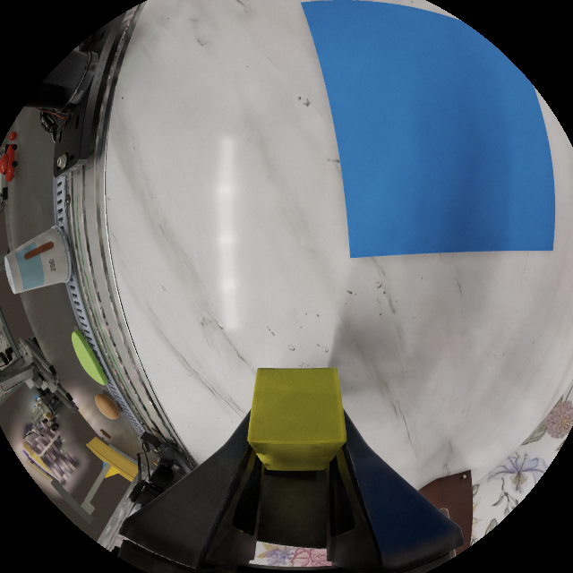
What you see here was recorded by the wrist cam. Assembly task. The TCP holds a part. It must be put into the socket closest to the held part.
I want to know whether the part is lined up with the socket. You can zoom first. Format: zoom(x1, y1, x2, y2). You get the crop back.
zoom(160, 330, 350, 520)
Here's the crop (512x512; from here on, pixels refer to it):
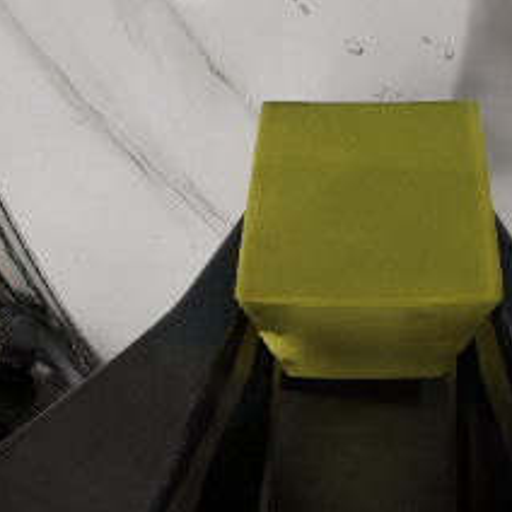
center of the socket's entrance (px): (352, 333)
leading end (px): (366, 313)
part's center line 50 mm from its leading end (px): (369, 218)
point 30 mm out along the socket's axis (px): (350, 264)
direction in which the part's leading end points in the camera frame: [0.03, 0.84, 0.55]
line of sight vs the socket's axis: 25°
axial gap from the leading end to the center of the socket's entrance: 9.8 mm
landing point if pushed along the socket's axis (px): (366, 332)

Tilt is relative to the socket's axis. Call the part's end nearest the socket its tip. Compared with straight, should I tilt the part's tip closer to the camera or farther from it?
Closer to the camera.

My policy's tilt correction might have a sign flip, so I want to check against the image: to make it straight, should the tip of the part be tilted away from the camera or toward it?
The tip should be tilted toward the camera.

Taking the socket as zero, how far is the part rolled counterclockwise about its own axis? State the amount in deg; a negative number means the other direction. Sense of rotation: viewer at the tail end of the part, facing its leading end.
7

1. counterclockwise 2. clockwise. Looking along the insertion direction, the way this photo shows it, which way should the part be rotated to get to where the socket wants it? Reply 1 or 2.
2

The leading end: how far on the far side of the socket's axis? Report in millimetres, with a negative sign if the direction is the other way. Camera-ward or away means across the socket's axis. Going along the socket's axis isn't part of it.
0.2
